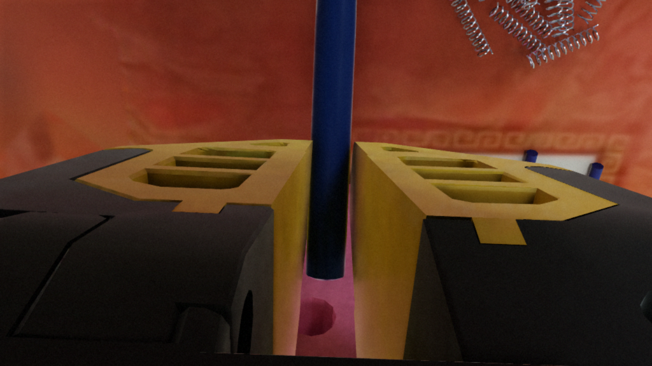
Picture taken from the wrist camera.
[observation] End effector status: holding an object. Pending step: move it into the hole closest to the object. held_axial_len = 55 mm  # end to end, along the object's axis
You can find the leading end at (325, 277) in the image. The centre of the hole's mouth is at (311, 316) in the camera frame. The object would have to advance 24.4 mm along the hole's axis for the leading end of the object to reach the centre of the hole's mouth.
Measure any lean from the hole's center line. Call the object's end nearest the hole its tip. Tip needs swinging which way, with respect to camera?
Away from the camera.

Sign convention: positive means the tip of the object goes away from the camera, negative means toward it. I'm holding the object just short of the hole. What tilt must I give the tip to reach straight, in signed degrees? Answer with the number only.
33

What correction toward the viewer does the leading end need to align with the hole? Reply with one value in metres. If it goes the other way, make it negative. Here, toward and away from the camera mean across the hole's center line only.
-0.0111

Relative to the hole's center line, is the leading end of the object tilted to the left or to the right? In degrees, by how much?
0°

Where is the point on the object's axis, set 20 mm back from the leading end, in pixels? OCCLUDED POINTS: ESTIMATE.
(329, 164)

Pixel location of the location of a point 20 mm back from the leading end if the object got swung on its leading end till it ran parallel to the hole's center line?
(329, 190)

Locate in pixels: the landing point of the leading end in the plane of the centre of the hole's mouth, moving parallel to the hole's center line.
(321, 359)
